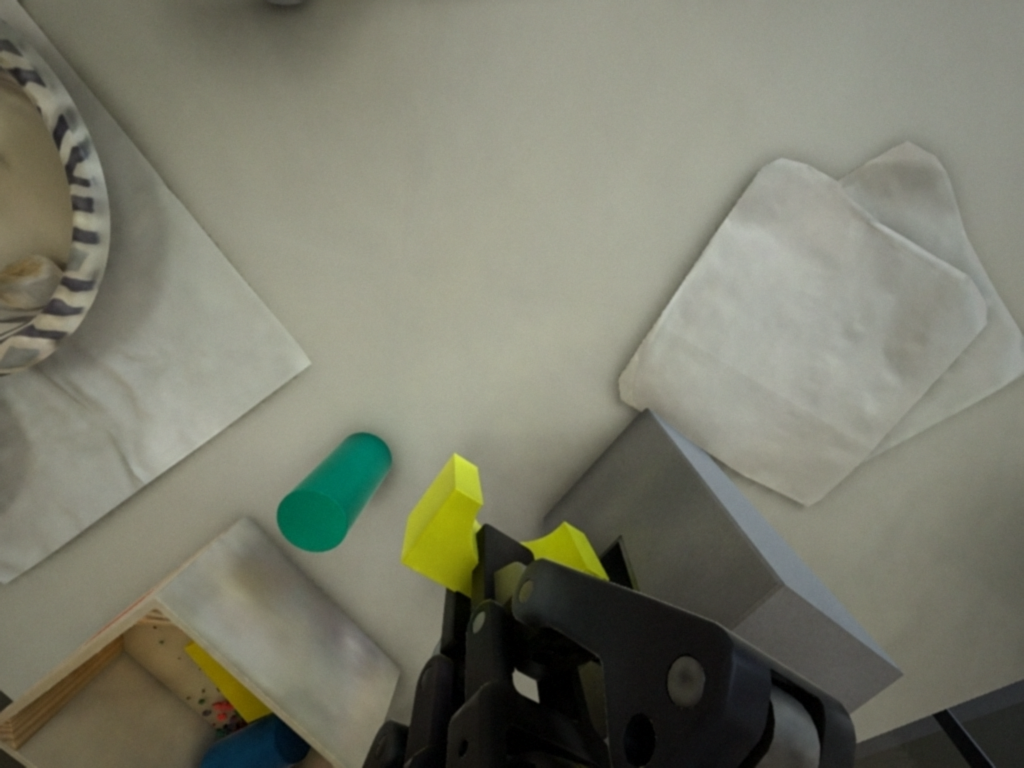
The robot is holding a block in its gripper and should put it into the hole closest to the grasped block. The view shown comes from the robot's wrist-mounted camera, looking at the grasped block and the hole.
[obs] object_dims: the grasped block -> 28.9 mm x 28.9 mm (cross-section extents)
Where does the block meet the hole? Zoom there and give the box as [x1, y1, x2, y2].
[430, 400, 750, 720]
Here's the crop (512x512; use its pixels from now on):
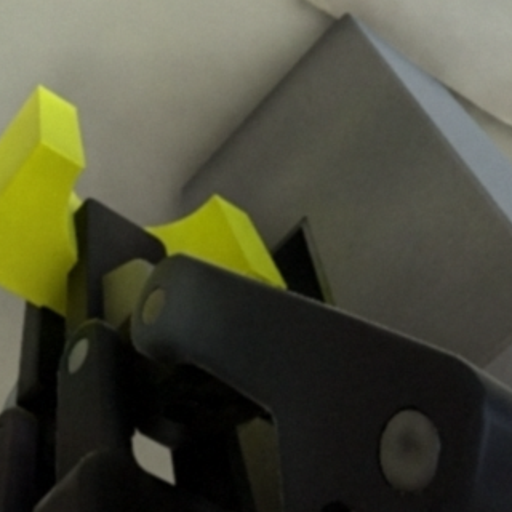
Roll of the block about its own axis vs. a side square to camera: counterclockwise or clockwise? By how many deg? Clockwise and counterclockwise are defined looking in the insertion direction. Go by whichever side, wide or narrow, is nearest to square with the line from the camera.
clockwise, 23.9 degrees
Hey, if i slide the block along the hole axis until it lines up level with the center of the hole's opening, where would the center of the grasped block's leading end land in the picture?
(249, 313)
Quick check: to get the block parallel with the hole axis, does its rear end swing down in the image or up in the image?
up
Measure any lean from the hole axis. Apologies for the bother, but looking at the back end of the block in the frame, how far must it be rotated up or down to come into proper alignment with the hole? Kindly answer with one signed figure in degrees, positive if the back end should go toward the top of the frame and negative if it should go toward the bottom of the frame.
+3.7°
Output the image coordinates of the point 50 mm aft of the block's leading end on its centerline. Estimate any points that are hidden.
(41, 189)
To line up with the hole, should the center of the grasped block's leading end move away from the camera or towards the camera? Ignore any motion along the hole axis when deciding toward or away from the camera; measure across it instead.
towards
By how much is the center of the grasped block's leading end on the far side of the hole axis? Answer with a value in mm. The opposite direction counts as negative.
8.0
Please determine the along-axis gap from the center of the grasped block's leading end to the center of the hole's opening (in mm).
6.7 mm
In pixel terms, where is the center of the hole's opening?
(265, 323)
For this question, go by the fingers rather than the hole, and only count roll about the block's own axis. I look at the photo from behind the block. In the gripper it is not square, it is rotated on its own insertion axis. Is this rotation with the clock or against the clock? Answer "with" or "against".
against
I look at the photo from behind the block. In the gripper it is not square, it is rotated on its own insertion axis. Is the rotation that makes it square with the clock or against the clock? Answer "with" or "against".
with
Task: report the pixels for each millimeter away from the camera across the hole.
2.6
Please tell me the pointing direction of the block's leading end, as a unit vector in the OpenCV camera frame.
[0.80, 0.55, 0.23]
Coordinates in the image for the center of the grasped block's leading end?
(226, 297)
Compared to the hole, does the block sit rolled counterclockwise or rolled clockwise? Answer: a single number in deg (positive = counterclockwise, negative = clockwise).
9.1
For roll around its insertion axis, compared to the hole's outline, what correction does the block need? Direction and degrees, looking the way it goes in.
Clockwise 9.1°
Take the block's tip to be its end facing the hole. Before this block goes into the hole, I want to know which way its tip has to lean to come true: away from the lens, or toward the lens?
Toward the lens
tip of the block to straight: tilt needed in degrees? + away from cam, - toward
-5.0°
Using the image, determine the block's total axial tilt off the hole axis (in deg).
6.2 degrees
